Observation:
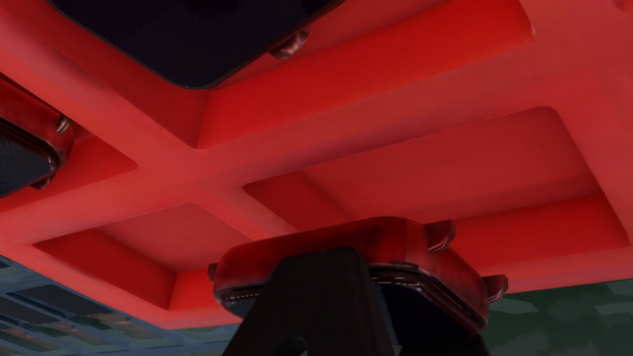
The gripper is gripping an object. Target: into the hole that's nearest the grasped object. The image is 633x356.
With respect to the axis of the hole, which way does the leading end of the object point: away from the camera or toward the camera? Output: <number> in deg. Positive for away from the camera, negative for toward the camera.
0

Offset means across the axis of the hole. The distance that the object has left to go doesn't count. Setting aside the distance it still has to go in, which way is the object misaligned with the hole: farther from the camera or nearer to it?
Nearer

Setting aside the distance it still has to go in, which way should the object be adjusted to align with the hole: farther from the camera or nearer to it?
Farther

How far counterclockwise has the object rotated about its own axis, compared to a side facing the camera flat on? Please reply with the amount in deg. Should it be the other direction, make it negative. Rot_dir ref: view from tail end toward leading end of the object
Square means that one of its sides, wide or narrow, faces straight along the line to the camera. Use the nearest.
+34
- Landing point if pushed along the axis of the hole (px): [359, 182]
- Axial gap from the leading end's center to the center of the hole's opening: 16.1 mm
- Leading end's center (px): [352, 256]
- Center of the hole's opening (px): [436, 217]
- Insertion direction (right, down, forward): [0.13, -0.86, 0.49]

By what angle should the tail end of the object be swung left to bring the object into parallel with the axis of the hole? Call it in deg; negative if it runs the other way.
0

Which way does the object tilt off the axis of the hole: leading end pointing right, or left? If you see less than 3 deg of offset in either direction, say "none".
none
